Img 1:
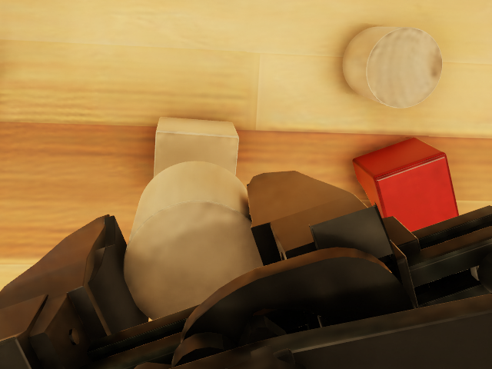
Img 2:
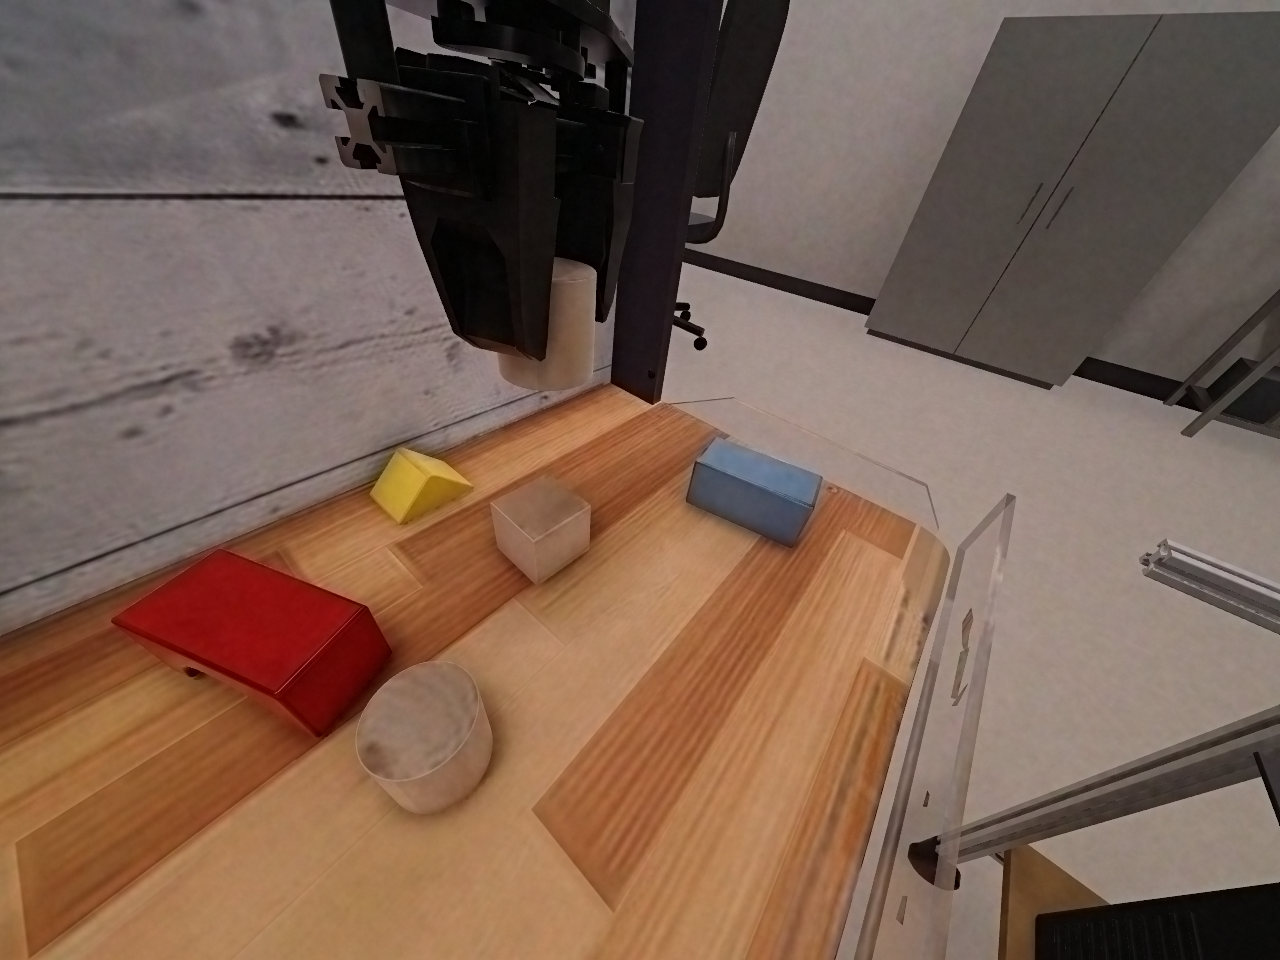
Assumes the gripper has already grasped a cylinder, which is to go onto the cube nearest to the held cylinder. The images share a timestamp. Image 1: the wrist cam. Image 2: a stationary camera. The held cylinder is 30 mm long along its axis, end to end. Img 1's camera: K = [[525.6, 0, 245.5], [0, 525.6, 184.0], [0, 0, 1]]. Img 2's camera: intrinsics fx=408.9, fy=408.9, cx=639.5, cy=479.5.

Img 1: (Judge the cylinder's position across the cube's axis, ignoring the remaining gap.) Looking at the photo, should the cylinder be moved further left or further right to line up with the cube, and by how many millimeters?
Further right, 0.7 mm
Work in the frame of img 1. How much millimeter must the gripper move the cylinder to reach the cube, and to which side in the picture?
0.7 mm to the right
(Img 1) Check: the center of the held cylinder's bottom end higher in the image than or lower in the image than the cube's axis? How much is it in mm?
5.8 mm higher
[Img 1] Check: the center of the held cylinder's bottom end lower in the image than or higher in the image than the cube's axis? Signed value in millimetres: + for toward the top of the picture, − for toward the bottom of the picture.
5.8
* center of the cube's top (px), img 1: (195, 173)
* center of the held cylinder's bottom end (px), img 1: (195, 216)
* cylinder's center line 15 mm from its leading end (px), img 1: (196, 240)
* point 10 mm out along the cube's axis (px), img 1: (195, 180)
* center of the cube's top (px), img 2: (541, 502)
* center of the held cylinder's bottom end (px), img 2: (547, 370)
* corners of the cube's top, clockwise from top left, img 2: (488, 501), (547, 471), (592, 504), (533, 541)
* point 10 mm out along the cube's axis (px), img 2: (539, 484)
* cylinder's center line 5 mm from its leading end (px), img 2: (546, 355)
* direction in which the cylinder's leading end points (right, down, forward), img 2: [-0.11, 0.77, 0.63]
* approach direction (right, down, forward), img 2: [-0.11, 0.77, 0.63]
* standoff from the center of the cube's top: 60.7 mm
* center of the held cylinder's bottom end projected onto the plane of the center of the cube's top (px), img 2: (552, 508)
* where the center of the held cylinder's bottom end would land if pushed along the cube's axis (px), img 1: (192, 157)
